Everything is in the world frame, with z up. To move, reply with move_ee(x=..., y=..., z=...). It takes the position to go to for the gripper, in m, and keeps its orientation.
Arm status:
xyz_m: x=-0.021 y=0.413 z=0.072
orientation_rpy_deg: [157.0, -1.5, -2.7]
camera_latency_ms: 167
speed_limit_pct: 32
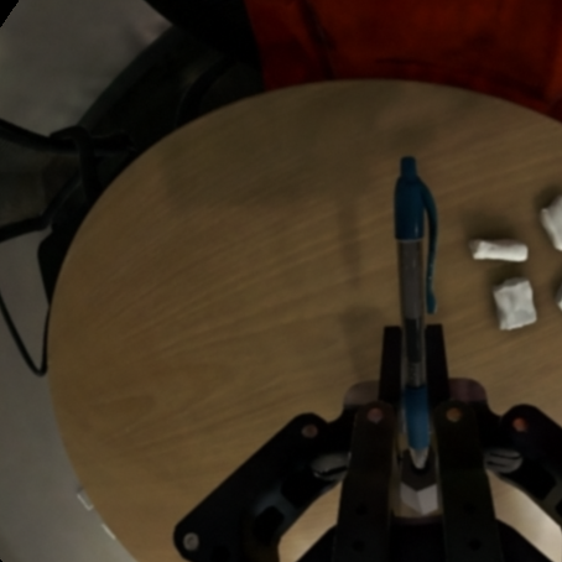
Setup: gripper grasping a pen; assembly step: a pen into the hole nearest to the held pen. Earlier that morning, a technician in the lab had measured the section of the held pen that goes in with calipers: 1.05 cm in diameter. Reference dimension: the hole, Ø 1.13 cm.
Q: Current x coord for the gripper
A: -0.021 m
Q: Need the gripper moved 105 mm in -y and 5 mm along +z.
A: move_ee(x=-0.021, y=0.308, z=0.077)
